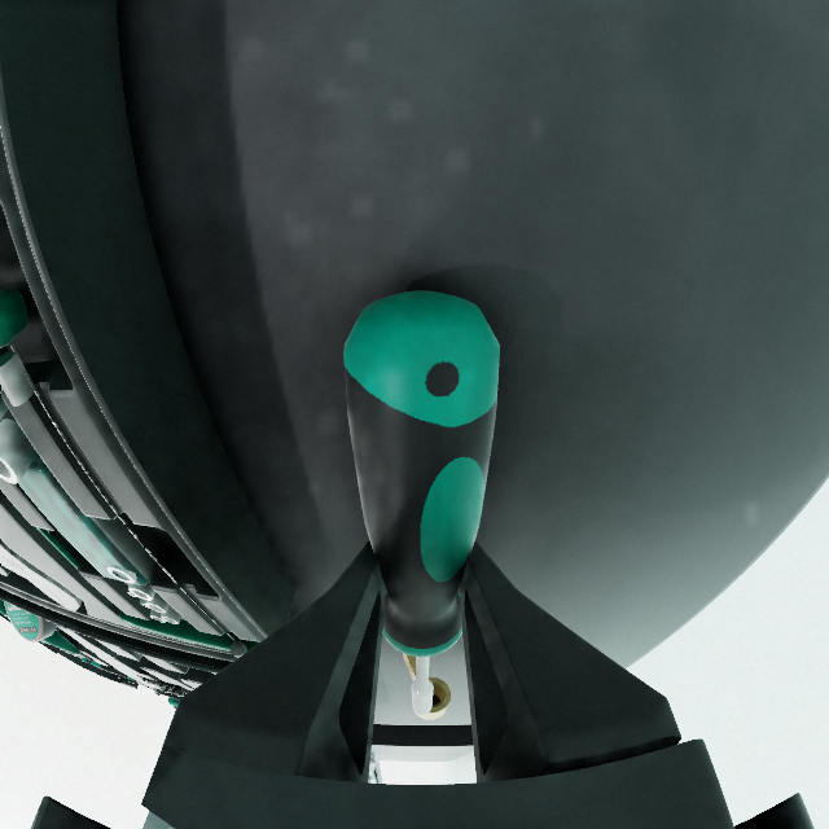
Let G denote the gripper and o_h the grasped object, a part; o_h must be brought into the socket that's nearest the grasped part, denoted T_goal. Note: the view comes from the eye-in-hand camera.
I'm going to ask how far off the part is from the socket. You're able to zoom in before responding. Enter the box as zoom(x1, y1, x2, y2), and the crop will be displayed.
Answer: zoom(340, 640, 470, 770)
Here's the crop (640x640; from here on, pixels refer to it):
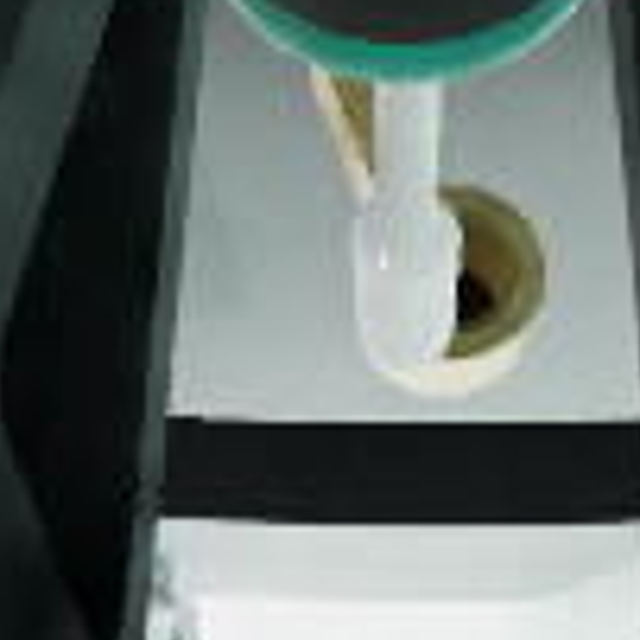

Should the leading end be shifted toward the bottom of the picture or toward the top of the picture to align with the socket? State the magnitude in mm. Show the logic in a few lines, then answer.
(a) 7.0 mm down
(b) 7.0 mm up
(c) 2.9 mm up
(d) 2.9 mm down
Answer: Leading end at [405, 327], socket at [449, 271]
Gap along the axis ≈ 3.7 mm
Pushed straight in, it lands at [405, 332]
Its miss has a component of 60.1 px toward the bottom of the picture
Scale that way ≈ 8.56 px/mm
Offset = 60.1 / 8.56 = 7.0 mm
Final answer: b

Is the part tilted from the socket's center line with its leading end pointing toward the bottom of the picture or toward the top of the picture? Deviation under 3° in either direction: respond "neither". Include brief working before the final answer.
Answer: Leading end at [405, 327]
50 mm back along its center line: [407, 174]
If it were straight, that would be at [407, 240]
The difference has a component of 66.8 px toward the top of the picture
At about 10.85 px/mm, that's 66.8 / 10.85 = 6.2 mm
Its rear end leans asin(6.2 / 50) = 7° that way, so its leading end points toward the bottom of the picture
Final answer: Down

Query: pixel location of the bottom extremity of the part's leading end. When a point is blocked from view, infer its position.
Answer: [405, 370]

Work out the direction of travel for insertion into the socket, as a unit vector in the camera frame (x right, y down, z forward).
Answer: [0.01, 0.75, 0.66]
